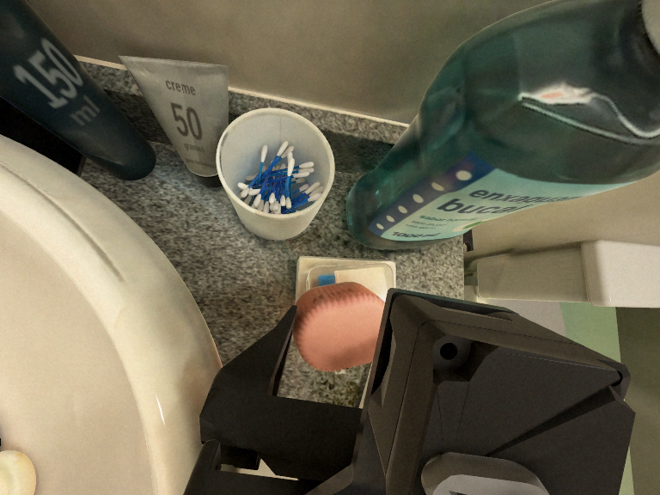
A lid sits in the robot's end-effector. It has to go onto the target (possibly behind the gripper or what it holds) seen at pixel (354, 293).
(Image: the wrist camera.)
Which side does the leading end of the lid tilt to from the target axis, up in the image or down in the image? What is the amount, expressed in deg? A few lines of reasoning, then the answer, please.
Leading end at (334, 315)
30 mm back along its center line: (345, 327)
If it were straight, that would be at (345, 320)
The difference has a component of 7.6 px down in the image
At about 1.6 px/mm, that's 7.6 / 1.6 = 4.7 mm
Its tail end leans asin(4.7 / 30) = 9° that way, so its leading end points up in the image
Answer: Up, 9°
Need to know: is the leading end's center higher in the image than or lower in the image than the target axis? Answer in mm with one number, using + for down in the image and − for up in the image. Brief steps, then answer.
Leading end at (334, 315), target at (354, 293)
Gap along the axis ≈ 25.0 mm
Pushed straight on, it lands at (328, 313)
Its miss has a component of 19.6 px down in the image
Scale that way ≈ 1.18 px/mm
Offset = 19.6 / 1.18 = 16.6 mm
Answer: 16.6
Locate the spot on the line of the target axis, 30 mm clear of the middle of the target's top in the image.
(366, 293)
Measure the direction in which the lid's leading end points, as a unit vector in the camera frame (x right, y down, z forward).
[-0.22, 0.00, 0.98]
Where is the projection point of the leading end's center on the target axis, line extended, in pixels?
(363, 293)
